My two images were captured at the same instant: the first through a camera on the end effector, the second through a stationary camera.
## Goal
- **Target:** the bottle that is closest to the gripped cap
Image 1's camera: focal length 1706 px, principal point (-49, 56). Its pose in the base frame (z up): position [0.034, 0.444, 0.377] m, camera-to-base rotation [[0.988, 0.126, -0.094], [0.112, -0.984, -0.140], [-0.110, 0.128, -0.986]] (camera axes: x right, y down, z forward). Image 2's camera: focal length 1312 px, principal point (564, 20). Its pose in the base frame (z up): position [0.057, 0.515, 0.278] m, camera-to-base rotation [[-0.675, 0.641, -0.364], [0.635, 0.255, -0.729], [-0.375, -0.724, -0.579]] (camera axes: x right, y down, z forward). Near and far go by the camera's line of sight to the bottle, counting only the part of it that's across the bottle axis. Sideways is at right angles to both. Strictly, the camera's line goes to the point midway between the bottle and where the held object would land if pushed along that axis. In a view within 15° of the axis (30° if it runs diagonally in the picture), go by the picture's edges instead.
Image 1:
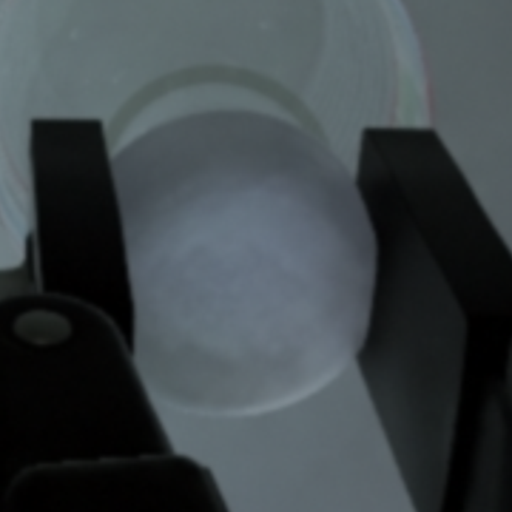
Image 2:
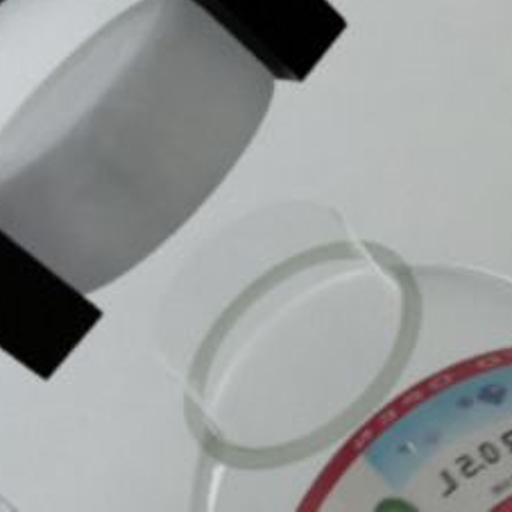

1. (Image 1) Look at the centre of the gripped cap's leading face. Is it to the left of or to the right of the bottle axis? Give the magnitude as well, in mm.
0.5 mm left

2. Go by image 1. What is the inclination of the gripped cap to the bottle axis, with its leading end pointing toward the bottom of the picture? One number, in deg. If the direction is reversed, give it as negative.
-16

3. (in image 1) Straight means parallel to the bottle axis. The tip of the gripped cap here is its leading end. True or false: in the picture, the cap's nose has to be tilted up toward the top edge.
False
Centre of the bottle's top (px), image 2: (250, 286)
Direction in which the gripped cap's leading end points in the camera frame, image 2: [0.61, 0.68, 0.41]
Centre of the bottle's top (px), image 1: (217, 205)
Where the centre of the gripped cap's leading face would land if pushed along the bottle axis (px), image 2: (255, 283)
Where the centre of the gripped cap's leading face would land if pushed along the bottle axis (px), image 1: (212, 202)
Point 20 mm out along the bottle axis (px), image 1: (226, 249)

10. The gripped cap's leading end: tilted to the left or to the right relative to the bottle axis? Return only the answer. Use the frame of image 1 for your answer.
Left

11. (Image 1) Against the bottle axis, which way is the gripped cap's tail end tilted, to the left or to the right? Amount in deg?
5° right
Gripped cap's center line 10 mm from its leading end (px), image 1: (233, 290)
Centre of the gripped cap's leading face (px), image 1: (219, 237)
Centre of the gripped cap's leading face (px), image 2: (165, 175)
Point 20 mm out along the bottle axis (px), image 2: (138, 153)

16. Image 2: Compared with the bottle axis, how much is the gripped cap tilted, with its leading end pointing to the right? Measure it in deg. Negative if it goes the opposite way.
8
